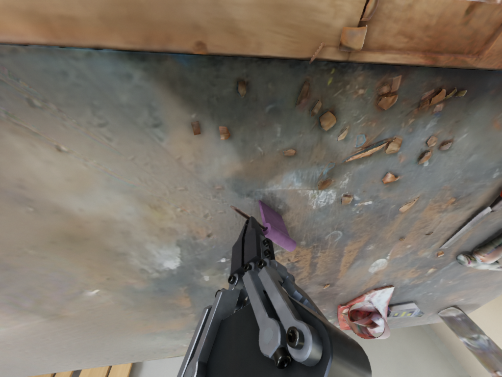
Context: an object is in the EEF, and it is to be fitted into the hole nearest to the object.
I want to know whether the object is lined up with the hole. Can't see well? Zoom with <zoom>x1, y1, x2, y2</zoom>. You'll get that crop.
<zoom>200, 180, 300, 280</zoom>
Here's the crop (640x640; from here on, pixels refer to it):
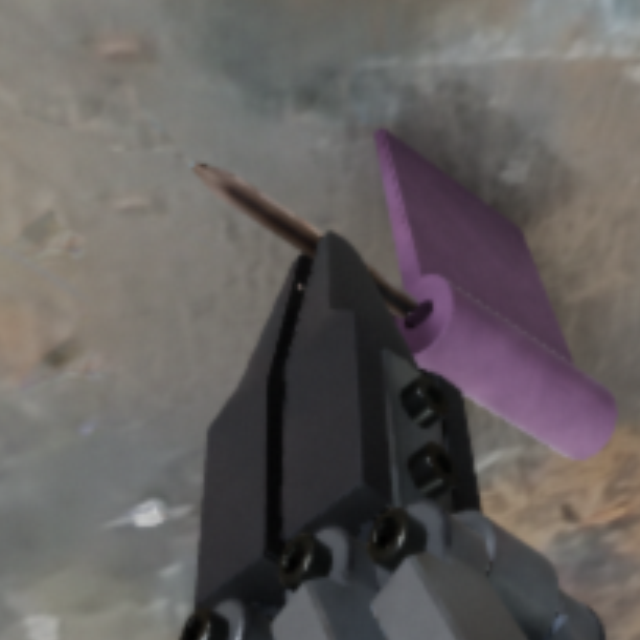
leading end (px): [410, 309]
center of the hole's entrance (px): [418, 314]
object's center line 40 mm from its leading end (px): [223, 185]
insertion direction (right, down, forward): [0.72, 0.54, 0.44]
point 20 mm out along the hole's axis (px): [331, 258]
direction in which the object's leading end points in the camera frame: [0.74, 0.56, 0.38]

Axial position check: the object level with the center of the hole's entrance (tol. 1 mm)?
yes
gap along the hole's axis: 0.2 mm
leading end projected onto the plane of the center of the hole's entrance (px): [410, 310]
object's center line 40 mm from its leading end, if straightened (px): [227, 192]

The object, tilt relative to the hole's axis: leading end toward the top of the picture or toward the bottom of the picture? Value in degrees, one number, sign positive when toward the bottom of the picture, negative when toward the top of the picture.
+1

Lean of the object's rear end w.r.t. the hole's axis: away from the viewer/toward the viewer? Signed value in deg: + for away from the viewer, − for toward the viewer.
+4

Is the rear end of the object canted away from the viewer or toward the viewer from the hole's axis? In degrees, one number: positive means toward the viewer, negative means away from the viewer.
-4

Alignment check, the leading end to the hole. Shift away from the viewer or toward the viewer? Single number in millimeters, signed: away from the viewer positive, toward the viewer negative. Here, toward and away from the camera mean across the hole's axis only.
-2.4
